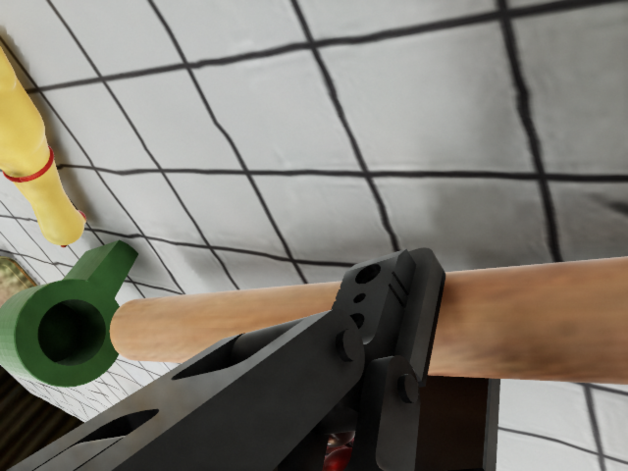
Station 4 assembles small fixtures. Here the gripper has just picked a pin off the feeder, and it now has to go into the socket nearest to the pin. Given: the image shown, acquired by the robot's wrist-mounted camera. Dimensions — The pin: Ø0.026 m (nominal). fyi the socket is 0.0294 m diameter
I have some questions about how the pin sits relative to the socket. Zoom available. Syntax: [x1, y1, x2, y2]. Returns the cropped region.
[0, 161, 310, 471]
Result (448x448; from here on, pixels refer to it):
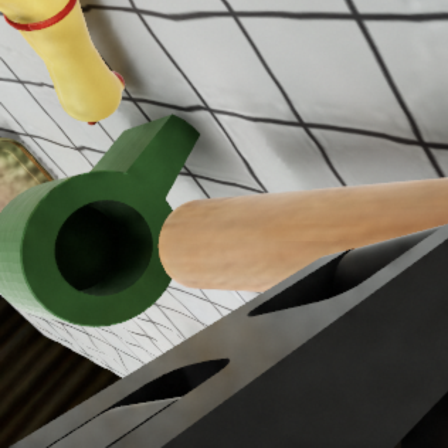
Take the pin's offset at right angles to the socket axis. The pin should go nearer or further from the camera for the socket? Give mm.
Nearer, 17.4 mm.
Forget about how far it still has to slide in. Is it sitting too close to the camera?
No
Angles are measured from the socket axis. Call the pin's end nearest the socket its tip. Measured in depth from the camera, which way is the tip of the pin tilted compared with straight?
Toward the camera
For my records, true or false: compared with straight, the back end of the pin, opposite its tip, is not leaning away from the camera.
False
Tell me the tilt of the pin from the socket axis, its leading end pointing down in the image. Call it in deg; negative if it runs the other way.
0.1
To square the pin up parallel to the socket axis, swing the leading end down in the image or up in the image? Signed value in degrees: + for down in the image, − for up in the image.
-0.1
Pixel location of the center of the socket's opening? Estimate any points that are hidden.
x=105, y=247
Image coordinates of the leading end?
x=198, y=243
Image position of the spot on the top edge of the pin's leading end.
x=199, y=199
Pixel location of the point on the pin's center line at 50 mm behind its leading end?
x=296, y=241
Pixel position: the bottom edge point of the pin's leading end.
x=197, y=288
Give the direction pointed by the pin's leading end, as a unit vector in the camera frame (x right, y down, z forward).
[-0.71, 0.12, 0.70]
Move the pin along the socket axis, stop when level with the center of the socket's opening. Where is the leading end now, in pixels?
x=161, y=244
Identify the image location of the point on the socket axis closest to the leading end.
x=138, y=247
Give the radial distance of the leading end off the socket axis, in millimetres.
17.4 mm
